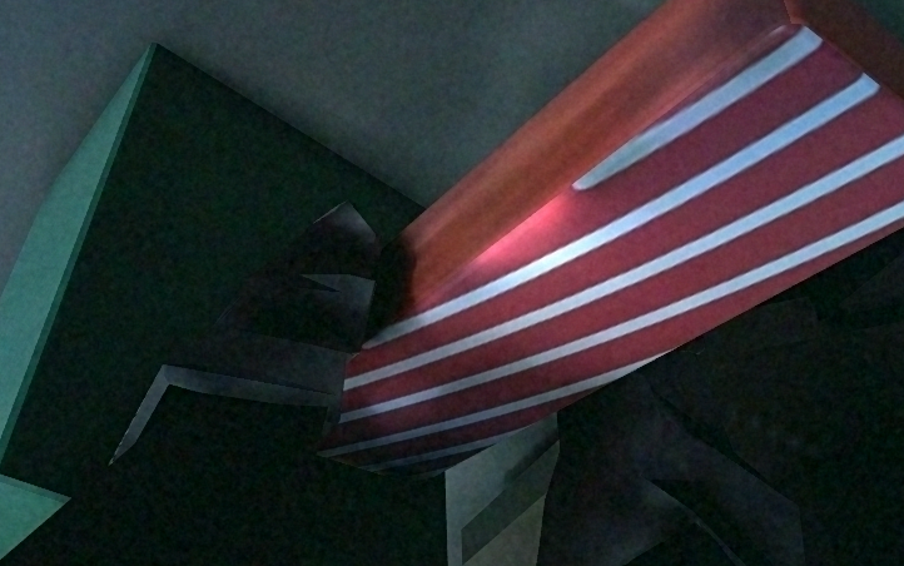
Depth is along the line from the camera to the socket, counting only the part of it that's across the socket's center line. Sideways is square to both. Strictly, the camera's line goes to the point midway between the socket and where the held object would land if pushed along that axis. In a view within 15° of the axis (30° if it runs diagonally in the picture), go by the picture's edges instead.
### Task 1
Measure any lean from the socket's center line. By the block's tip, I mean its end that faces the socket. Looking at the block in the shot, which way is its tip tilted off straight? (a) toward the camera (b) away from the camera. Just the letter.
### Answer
b
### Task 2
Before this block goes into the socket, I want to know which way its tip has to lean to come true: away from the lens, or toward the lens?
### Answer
Toward the lens
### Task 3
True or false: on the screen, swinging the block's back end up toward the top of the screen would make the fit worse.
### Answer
False
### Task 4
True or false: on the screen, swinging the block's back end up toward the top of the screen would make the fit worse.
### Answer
False
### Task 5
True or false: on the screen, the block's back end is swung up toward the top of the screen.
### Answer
False
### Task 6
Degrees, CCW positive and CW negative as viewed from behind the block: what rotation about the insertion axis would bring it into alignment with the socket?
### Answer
-3°
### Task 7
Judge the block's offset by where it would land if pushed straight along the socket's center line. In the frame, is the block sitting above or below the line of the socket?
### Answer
Below
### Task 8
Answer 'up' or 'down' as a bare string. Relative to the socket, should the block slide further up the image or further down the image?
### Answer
up
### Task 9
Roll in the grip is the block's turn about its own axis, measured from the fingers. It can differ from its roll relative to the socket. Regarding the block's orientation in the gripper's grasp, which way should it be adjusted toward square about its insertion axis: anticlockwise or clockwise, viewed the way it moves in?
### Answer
Clockwise
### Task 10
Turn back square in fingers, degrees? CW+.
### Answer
+8°
